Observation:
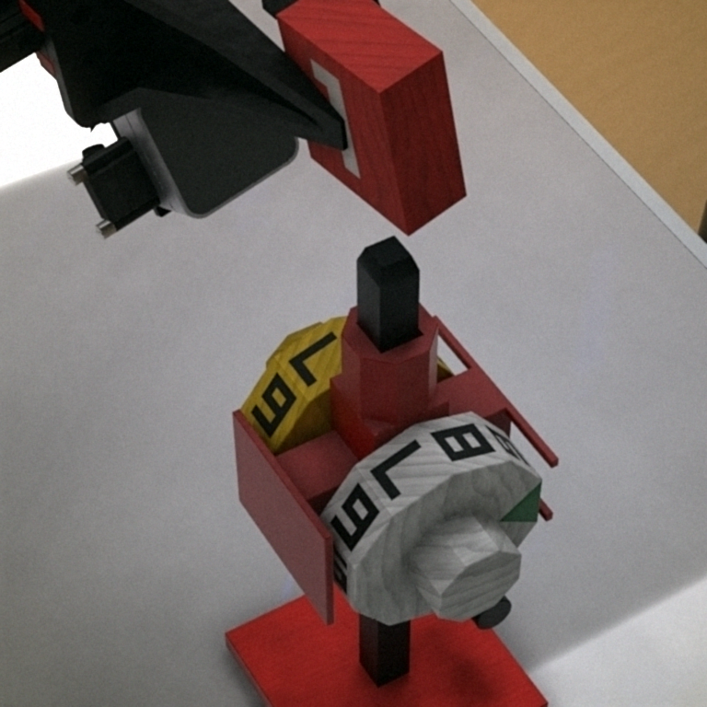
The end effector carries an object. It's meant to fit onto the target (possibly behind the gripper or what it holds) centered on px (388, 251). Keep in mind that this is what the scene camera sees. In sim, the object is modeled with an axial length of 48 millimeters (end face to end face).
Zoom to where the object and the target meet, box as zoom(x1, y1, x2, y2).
zoom(210, 0, 530, 320)
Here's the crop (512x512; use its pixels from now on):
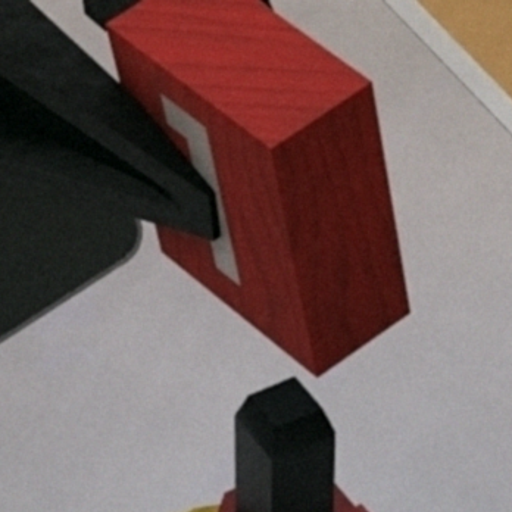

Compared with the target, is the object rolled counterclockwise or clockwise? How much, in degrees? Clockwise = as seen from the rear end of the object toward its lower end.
13 degrees counterclockwise

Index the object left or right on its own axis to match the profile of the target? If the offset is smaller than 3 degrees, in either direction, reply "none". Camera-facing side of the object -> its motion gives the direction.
Left

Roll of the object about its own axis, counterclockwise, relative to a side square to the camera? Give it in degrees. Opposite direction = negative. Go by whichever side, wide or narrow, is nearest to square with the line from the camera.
30

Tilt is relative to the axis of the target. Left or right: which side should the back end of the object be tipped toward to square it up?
Right

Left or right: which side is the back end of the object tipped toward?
Left

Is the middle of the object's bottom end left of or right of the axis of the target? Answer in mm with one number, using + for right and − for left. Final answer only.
-0.3

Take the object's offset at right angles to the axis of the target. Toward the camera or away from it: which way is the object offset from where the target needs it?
Away

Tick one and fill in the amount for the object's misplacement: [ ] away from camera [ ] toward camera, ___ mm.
Away from camera, 11.4 mm

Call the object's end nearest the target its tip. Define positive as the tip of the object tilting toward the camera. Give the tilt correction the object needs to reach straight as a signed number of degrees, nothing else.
3

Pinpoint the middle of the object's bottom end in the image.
(284,282)

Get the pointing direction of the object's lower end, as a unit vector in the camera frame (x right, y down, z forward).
[0.16, 0.63, 0.76]

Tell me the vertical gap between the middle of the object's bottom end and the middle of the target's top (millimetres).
15.1

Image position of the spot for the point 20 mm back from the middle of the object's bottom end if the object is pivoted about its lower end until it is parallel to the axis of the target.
(285,185)

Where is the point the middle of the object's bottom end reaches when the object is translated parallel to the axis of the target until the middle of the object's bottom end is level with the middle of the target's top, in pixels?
(283,351)

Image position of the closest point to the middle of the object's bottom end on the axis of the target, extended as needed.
(285,332)
